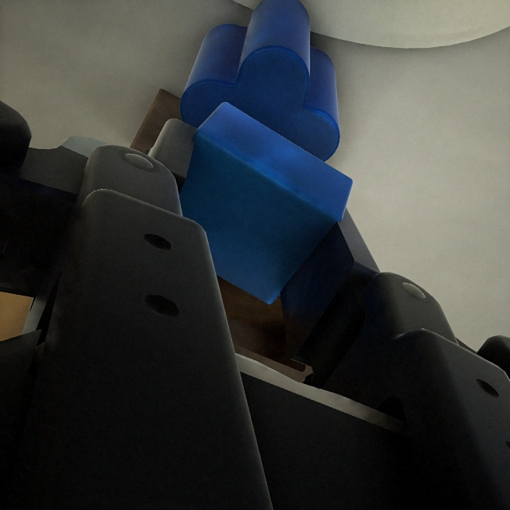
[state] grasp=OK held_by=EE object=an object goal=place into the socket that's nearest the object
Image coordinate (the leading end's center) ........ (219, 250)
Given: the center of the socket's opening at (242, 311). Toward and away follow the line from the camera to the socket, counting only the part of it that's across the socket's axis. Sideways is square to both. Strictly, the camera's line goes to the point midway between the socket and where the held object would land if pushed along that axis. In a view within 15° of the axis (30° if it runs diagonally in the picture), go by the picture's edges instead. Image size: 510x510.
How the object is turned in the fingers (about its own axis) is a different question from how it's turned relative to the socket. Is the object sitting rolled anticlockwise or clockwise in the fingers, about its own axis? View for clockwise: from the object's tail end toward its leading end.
Clockwise

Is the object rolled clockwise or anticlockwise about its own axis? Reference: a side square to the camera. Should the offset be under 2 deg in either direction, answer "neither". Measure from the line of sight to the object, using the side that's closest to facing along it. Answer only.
Anticlockwise

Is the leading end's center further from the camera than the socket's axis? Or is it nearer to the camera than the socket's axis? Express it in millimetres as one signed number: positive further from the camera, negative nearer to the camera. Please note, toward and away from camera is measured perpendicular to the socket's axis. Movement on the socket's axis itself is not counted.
2.0

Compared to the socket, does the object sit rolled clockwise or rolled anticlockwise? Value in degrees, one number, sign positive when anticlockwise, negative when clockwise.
-11

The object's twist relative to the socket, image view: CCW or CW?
CW

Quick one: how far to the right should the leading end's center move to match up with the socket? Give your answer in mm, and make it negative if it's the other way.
13.2

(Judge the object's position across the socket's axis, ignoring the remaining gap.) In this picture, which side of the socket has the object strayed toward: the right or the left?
It has strayed toward the left.
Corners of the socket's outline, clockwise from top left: (182, 252), (308, 308), (306, 374), (163, 315)
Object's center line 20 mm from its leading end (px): (257, 190)
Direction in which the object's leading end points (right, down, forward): [-0.45, 0.63, 0.63]
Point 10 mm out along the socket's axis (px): (262, 287)
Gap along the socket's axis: 9.6 mm
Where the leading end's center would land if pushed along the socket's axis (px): (202, 275)
